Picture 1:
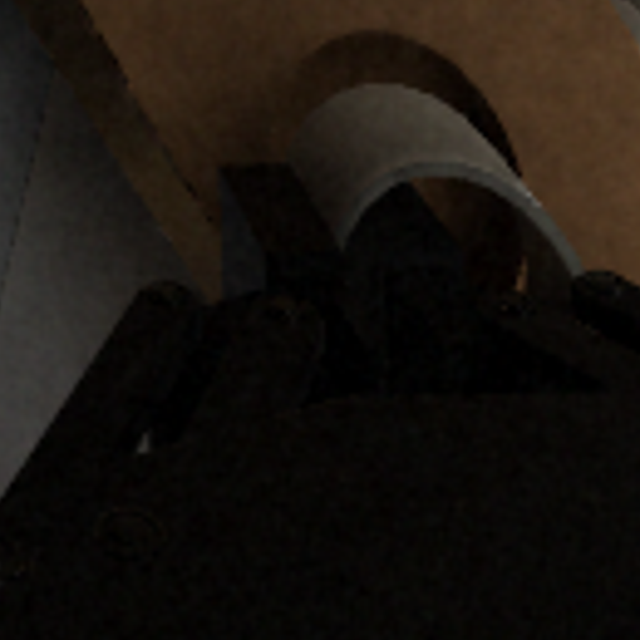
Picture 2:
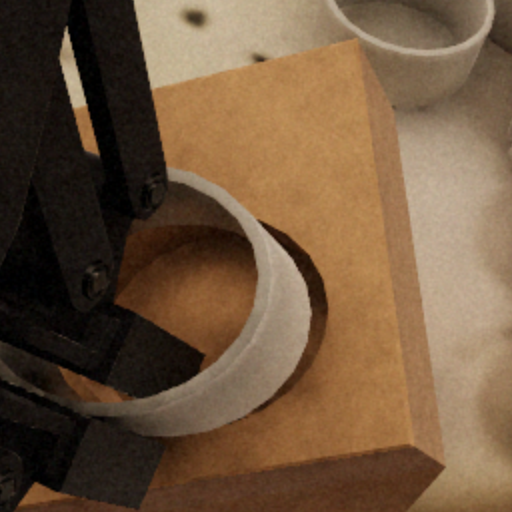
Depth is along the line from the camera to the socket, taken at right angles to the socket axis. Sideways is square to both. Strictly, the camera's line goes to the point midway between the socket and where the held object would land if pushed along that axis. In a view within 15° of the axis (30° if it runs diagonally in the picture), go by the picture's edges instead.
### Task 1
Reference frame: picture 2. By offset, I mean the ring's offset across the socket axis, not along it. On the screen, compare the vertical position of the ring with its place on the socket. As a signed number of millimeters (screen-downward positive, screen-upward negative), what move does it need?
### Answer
-1.8 mm

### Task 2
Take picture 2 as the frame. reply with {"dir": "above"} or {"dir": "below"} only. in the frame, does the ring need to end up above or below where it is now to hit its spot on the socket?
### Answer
{"dir": "above"}

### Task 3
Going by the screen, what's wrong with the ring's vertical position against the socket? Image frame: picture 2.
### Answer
It's low

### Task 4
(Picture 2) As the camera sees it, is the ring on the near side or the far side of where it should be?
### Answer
the near side

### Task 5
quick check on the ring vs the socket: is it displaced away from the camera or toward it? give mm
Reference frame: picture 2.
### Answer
toward the camera, 1.9 mm
